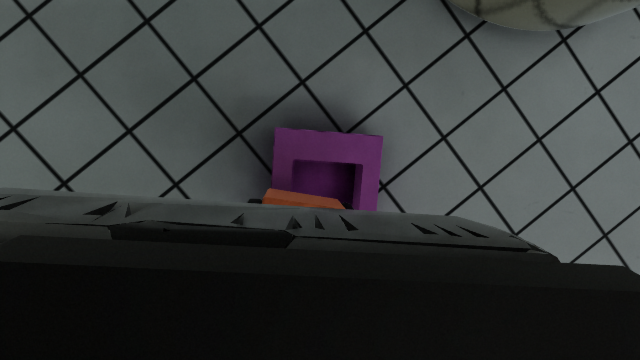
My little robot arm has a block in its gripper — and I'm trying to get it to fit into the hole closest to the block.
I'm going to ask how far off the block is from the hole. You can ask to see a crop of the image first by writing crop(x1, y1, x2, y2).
crop(170, 120, 390, 340)
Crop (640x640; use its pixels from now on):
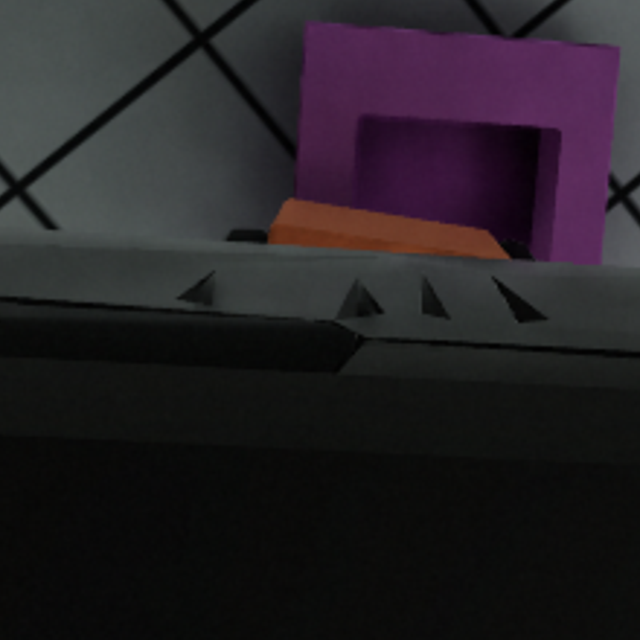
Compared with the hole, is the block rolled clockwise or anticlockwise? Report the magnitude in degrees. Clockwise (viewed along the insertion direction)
clockwise, 5°
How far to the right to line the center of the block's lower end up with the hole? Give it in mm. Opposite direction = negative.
14.7
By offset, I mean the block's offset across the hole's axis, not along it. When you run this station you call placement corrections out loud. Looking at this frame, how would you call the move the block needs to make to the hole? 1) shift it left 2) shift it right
2
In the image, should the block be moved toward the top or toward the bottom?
Top
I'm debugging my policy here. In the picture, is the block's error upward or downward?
Downward
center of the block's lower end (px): [372, 312]
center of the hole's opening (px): [452, 220]
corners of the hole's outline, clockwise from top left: [357, 113], [562, 128], [544, 324], [343, 313]
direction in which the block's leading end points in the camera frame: [-0.07, -0.09, 0.99]
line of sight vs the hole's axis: 10°
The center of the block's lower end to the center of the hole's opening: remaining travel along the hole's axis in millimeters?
Hard to tell from nearly end-on: roughly 0 to 16 mm. A look from the side would help.
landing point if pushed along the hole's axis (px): [369, 298]
